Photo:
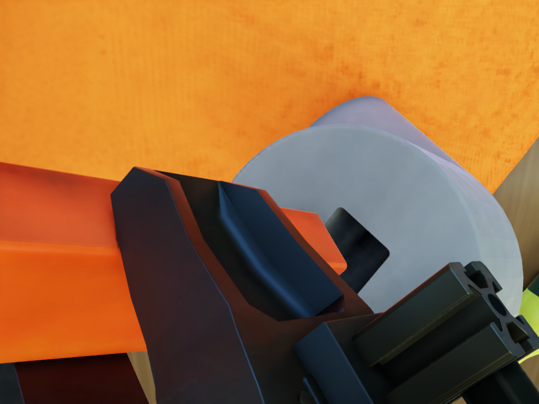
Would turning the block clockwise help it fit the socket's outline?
No.

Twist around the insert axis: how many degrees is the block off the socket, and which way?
12.6°, clockwise

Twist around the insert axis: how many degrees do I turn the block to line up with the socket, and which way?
12.6°, counterclockwise

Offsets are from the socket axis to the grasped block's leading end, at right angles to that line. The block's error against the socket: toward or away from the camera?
Toward

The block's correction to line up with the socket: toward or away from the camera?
Away

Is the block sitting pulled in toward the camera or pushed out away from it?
Pulled in toward the camera, 5.9 mm.

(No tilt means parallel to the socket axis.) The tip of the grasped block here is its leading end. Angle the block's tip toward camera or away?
away

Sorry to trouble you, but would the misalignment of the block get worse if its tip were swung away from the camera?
No

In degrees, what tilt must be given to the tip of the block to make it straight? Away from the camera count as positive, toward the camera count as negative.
+9.3°

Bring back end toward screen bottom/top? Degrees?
Toward screen bottom, 2.7°

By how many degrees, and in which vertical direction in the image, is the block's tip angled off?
2.7° down
